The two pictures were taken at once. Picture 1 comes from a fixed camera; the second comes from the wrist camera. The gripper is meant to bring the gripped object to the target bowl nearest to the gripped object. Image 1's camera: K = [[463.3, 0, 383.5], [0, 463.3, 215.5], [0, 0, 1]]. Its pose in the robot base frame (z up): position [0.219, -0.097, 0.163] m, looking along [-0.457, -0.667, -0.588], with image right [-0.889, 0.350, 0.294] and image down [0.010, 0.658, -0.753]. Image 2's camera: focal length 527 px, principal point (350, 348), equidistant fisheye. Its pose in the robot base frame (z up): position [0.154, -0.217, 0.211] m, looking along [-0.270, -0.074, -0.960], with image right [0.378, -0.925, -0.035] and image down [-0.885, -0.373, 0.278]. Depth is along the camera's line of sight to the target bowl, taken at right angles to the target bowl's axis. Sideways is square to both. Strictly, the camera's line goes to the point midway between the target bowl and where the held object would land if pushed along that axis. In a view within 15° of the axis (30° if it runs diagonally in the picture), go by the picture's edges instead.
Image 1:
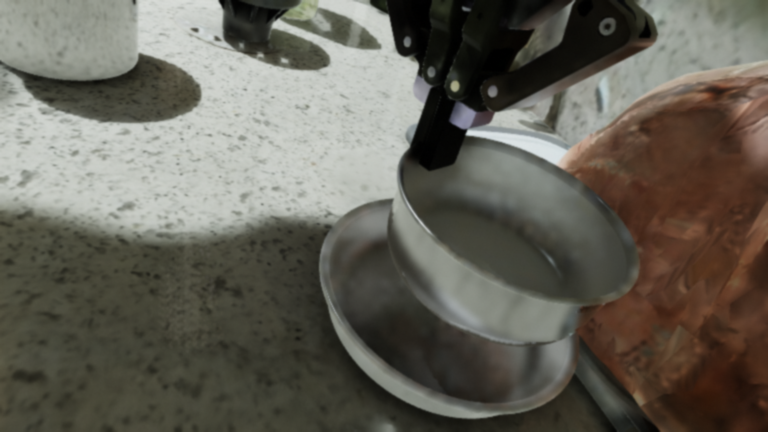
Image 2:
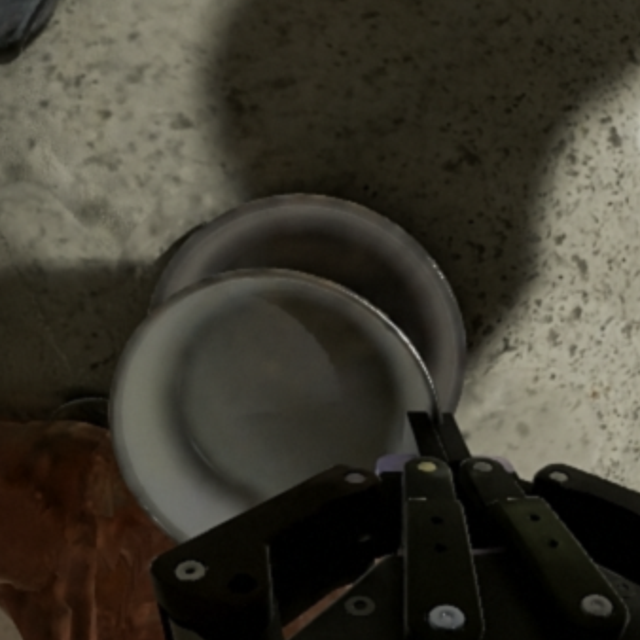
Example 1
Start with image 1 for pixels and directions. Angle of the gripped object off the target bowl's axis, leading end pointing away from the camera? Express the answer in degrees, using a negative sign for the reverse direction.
2
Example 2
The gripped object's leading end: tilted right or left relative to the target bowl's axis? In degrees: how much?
right, 1 degree
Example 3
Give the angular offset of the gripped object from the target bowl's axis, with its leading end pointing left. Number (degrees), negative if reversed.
-1
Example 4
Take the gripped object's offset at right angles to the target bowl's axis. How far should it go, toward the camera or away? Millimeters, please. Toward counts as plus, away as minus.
+10 mm
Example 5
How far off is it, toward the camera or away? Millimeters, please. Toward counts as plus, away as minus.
-10 mm
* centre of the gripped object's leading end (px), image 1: (480, 268)
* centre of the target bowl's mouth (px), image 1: (453, 282)
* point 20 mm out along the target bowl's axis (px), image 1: (469, 253)
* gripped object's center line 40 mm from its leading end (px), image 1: (515, 207)
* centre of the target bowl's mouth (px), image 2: (299, 364)
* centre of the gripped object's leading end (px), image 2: (286, 400)
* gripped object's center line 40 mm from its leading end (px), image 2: (268, 443)
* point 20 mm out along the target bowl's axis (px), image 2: (292, 381)
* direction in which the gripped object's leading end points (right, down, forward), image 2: [0.03, -0.25, 0.97]
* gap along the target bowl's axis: 8 mm
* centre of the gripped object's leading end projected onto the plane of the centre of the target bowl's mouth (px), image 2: (289, 392)
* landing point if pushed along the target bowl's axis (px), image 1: (473, 279)
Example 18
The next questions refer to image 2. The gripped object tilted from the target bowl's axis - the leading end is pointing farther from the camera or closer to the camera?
farther
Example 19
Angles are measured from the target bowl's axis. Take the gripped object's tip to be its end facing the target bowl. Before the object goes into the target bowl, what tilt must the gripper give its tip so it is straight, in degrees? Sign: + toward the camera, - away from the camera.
+2°
